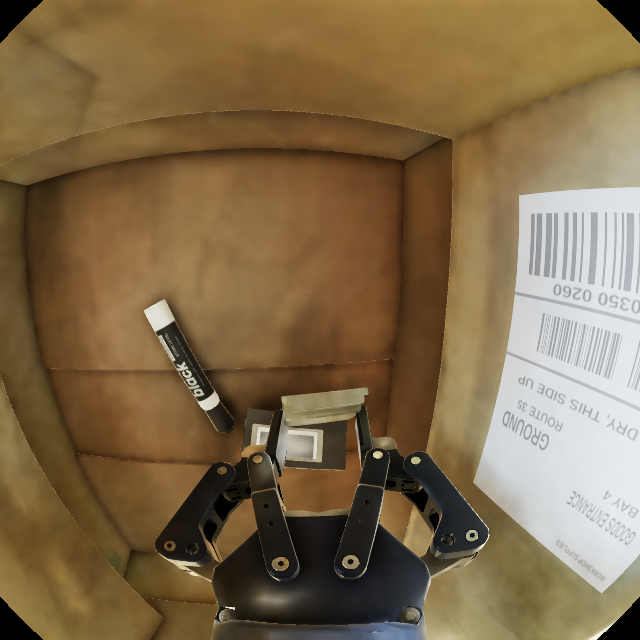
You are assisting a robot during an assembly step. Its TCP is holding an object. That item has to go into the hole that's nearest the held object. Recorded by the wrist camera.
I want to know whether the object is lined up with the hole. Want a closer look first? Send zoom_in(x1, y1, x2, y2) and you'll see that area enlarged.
zoom_in(210, 340, 380, 510)
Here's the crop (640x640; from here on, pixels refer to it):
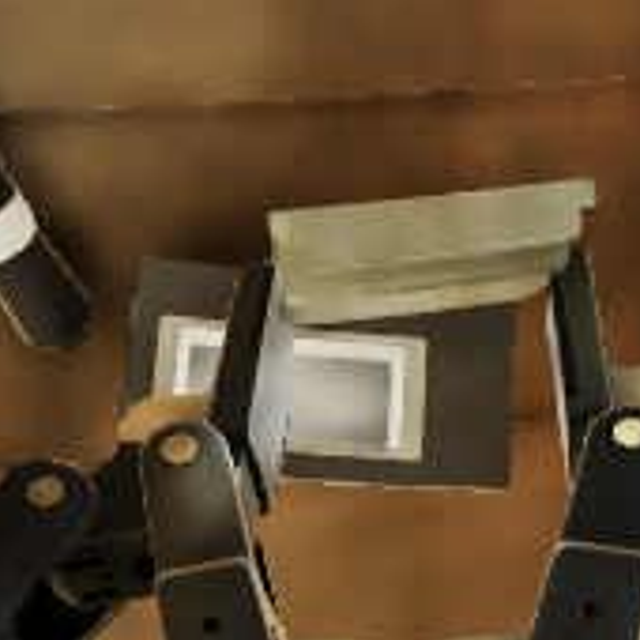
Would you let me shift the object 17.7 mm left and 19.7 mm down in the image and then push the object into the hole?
No. Swing the object's tail end 3 degrees left and 15 degrees up in the image, pivoting on its leading end. Twist it 11 degrees clockwise, as seen from its tail end. Then make that move, and push it straight in.
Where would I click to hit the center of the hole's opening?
(289, 389)
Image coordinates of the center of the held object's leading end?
(400, 257)
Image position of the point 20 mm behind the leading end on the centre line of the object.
(420, 261)
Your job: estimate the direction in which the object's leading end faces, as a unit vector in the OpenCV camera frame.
[-0.17, 0.26, 0.95]
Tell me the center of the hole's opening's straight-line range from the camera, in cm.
22.0 cm
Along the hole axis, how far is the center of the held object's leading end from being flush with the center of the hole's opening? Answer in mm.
Can't tell exactly when looking along the axis: about 31 to 54 mm. A side view would settle it.
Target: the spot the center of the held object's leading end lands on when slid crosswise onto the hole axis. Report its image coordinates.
(291, 367)
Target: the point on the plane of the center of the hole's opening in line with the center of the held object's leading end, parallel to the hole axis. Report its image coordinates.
(380, 296)
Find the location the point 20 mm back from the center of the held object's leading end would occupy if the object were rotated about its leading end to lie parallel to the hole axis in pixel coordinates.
(414, 228)
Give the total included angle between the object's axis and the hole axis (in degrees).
15
